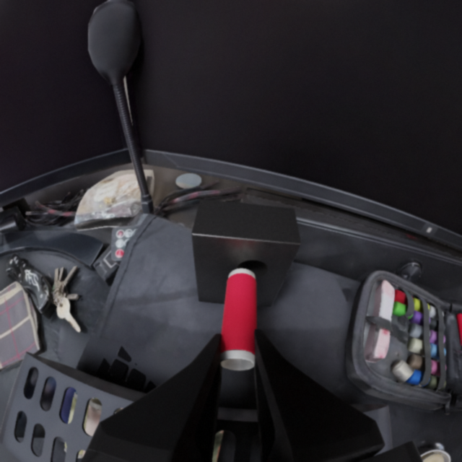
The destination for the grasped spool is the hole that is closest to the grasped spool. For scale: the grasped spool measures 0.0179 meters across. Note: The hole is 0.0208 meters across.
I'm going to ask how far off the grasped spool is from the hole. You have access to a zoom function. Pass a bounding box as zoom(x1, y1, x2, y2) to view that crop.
zoom(170, 220, 350, 400)
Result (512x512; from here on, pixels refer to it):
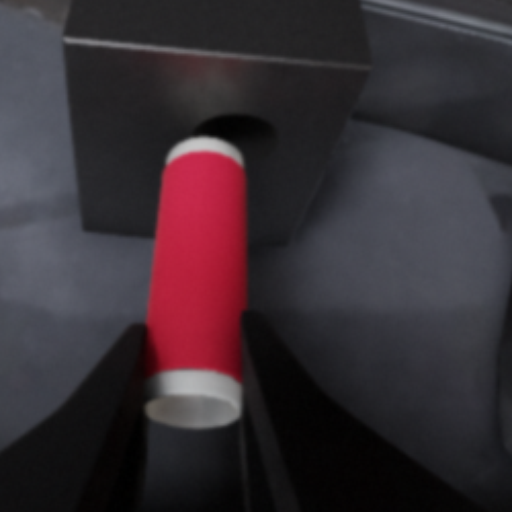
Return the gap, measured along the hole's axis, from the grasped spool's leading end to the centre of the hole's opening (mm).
10.0
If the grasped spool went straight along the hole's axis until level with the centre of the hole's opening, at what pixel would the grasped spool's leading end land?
(206, 126)
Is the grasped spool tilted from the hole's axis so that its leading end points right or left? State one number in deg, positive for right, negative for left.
-0.2
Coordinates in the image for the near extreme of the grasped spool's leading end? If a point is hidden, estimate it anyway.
(205, 135)
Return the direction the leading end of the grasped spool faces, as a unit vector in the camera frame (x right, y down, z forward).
[0.07, -0.57, 0.82]
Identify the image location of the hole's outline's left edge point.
(190, 139)
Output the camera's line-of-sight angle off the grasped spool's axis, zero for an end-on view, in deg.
46.4
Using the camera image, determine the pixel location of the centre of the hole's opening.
(235, 140)
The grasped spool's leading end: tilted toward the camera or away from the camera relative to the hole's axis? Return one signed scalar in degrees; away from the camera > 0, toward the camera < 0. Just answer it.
11.3
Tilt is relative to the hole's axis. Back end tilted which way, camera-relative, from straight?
Toward the camera.
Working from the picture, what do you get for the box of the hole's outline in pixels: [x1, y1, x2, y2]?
[190, 114, 279, 164]
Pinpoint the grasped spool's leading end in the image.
(205, 163)
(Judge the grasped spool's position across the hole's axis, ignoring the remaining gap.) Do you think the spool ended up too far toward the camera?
Yes
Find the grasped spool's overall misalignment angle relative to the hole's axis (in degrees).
11.3
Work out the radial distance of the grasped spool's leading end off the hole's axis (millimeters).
8.6
